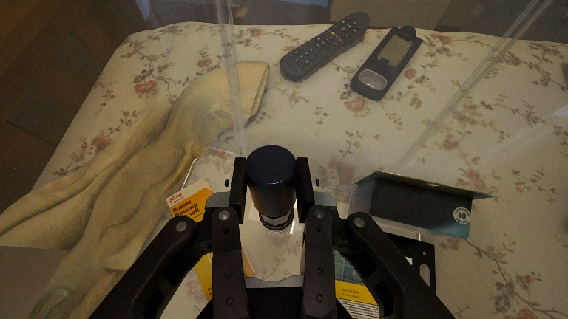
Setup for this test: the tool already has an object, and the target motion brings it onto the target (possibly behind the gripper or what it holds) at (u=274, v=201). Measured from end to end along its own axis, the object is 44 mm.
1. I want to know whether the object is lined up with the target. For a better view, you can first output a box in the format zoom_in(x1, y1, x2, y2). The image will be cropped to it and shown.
zoom_in(210, 140, 310, 240)
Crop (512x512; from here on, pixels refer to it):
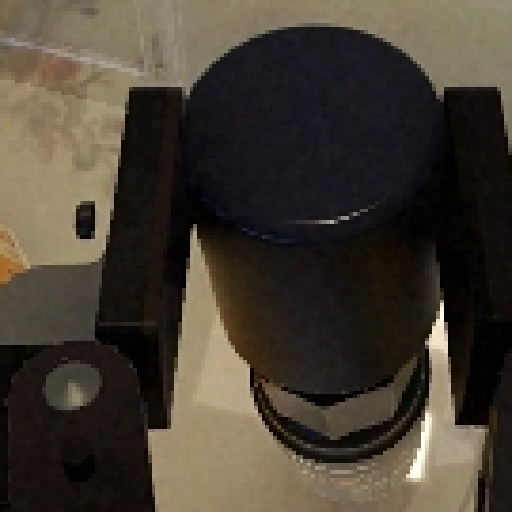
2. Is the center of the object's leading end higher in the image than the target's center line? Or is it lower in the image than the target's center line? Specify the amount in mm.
higher, 3 mm
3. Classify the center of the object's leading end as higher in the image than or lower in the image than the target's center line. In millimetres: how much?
higher, 3 mm
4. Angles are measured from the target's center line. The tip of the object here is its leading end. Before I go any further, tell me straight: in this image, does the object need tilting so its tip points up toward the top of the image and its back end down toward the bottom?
Yes
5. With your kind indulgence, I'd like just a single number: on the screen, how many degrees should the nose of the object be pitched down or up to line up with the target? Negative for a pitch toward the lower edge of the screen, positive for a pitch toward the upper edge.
+13°
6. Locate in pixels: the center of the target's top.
[329, 314]
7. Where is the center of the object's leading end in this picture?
[330, 288]
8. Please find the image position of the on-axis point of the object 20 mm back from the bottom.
[321, 220]
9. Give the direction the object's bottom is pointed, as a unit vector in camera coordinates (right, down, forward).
[0.03, 0.61, 0.79]
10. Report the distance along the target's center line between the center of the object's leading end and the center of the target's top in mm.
Hard to tell from nearly end-on: roughly 0 to 14 mm. A side view would settle it.
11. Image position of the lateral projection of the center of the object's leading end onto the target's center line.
[328, 307]
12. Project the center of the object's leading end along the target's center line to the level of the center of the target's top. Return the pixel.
[331, 295]
